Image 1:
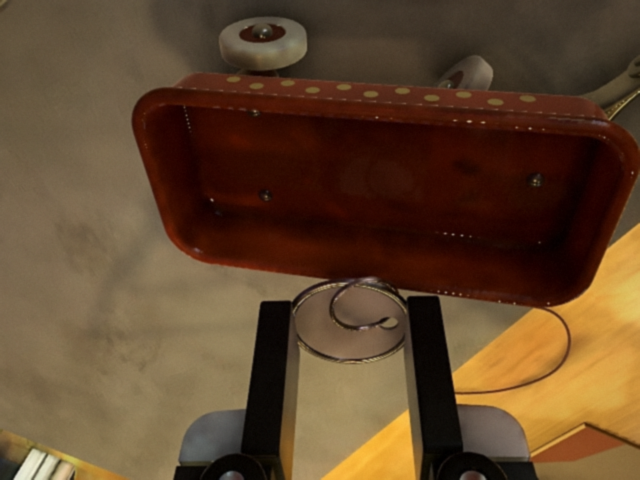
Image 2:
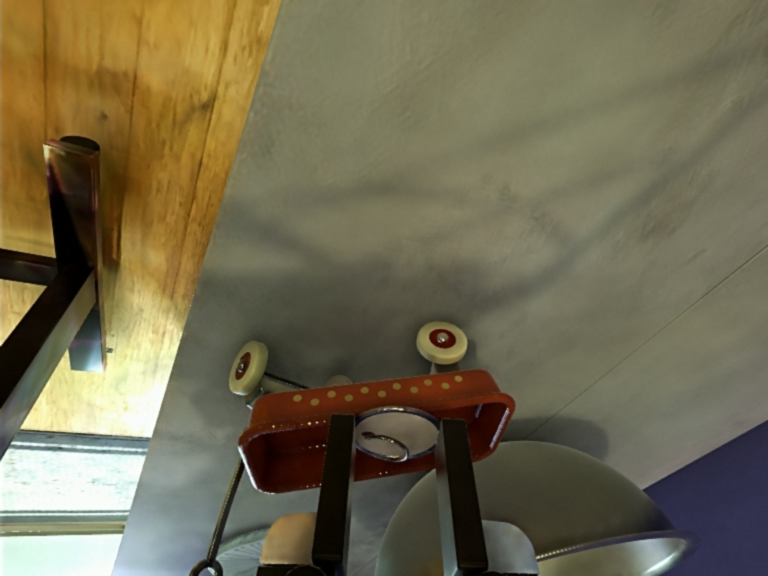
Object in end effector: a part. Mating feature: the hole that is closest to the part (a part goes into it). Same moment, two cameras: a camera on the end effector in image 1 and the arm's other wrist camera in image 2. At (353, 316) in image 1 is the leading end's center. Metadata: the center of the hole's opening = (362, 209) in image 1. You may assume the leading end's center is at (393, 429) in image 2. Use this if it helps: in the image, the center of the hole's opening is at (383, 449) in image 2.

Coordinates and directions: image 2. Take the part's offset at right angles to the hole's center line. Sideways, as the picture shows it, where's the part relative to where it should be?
Too far right
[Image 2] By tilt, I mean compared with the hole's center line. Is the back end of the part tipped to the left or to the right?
left
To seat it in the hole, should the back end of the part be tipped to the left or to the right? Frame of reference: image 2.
right
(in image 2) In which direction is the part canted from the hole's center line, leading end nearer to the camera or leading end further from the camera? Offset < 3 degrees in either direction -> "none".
none
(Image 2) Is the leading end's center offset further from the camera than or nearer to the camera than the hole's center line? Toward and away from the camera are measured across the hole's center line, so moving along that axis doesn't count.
nearer
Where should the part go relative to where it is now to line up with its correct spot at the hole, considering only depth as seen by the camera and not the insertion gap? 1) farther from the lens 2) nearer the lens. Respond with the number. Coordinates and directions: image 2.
1
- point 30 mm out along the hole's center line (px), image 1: (333, 316)
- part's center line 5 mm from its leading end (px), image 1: (353, 333)
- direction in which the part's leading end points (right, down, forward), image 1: [0.03, -0.68, 0.73]
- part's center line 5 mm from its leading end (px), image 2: (393, 444)
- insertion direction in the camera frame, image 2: [-0.17, -0.63, 0.75]
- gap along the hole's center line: 7.7 mm
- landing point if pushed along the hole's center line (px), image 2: (389, 408)
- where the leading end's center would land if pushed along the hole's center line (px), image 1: (359, 293)
